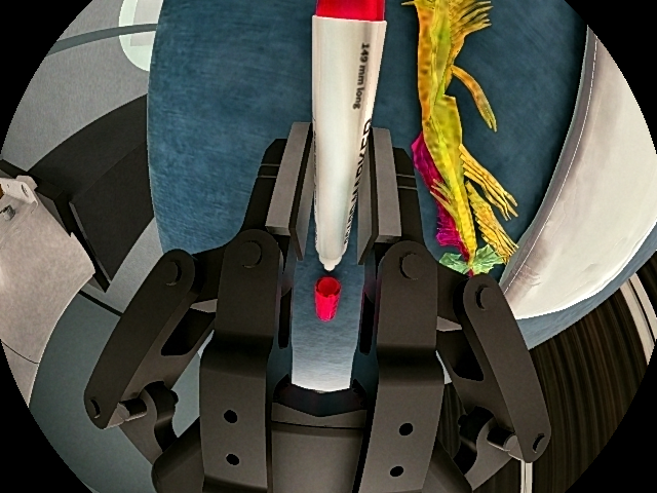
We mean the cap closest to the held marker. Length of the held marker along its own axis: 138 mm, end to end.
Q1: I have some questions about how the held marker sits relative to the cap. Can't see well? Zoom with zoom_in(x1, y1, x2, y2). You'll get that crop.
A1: zoom_in(290, 220, 400, 330)
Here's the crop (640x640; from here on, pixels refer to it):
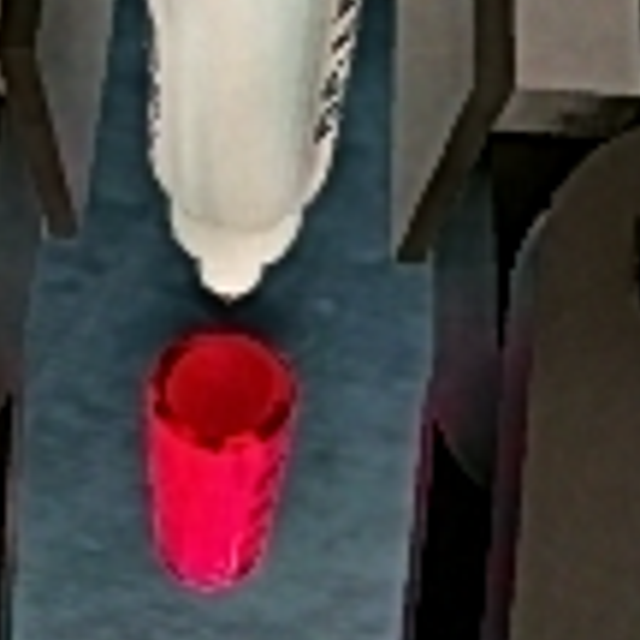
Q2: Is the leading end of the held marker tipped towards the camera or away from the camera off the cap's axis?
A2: Away
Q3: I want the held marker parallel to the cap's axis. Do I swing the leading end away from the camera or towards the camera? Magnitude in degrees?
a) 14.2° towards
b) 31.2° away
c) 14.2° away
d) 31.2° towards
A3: a
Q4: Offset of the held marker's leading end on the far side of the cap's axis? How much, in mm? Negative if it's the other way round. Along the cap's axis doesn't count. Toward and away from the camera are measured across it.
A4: 3
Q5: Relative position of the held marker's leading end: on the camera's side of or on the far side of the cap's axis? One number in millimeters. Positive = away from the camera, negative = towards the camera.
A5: 3
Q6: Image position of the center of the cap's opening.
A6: (221, 389)
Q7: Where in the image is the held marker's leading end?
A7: (228, 294)
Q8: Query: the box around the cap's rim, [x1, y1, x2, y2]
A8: [165, 343, 276, 437]
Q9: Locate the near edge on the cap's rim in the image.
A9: (217, 437)
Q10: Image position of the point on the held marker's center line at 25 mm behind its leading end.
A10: (237, 185)
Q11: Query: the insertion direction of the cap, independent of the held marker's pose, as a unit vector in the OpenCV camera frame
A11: [-0.04, 0.68, 0.73]
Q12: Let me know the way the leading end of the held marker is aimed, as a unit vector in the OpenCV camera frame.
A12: [-0.03, 0.48, 0.87]
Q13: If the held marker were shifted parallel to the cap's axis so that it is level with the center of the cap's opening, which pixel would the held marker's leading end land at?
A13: (222, 369)
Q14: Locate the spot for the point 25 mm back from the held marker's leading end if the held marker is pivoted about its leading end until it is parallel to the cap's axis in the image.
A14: (240, 131)
